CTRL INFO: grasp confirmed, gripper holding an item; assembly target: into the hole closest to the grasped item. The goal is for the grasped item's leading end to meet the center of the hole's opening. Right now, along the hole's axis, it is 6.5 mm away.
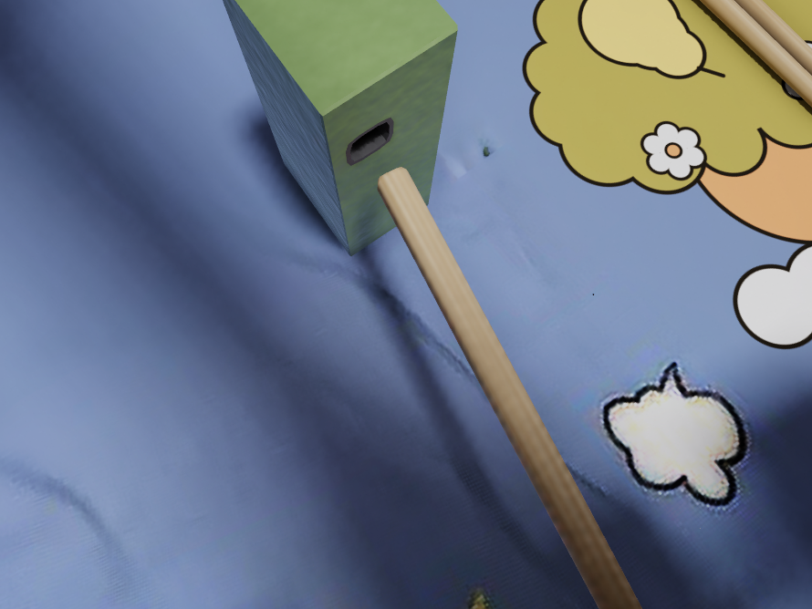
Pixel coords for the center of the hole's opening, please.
x=370, y=142
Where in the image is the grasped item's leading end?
x=389, y=175
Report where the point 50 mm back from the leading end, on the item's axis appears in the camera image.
x=517, y=416
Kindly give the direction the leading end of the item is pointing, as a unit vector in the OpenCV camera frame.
[-0.44, -0.88, 0.19]
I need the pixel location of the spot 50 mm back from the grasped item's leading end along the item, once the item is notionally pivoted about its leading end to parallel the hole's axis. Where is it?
x=556, y=394
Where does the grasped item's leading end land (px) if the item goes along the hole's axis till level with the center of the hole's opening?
x=370, y=150
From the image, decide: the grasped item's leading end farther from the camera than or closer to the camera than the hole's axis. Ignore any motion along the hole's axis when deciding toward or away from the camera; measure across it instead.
farther
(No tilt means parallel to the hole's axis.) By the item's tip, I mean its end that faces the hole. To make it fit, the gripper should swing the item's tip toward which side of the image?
Left
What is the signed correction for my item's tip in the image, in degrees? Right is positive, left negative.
-9°
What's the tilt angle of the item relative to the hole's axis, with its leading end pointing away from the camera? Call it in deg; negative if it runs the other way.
-2
